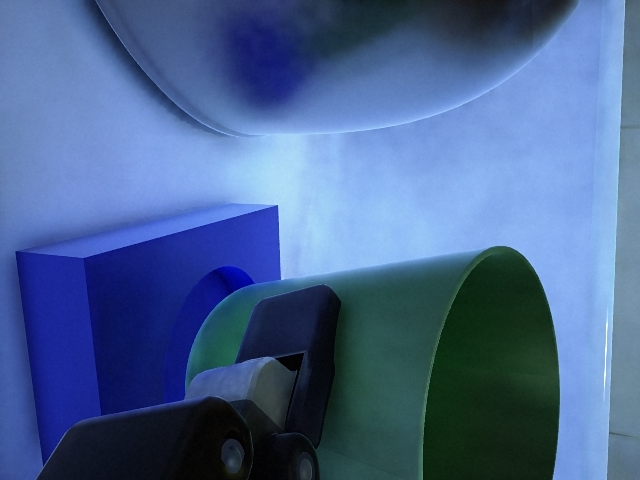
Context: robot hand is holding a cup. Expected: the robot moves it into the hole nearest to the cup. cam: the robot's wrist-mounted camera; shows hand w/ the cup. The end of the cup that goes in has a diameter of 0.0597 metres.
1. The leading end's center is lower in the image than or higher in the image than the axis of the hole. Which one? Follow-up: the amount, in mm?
Lower, 4 mm

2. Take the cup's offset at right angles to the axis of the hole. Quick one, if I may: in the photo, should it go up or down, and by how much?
Up, 4 mm

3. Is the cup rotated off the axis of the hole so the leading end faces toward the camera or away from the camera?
Away

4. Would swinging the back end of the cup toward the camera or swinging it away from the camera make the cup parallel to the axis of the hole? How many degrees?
Away, 19°

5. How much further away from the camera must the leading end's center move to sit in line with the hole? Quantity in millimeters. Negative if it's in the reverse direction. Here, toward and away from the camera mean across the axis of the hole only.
4

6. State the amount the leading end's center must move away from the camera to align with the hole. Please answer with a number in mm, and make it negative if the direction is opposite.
4
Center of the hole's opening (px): (221, 352)
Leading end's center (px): (255, 369)
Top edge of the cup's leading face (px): (272, 286)
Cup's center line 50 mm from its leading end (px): (382, 394)
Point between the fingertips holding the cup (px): (364, 363)
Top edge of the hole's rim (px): (239, 268)
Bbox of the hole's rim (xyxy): [163, 266, 264, 443]
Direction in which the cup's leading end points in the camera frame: [-0.75, 0.03, 0.66]
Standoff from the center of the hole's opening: 17 mm
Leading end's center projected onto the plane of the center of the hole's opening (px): (212, 361)
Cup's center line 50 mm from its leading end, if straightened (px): (404, 396)
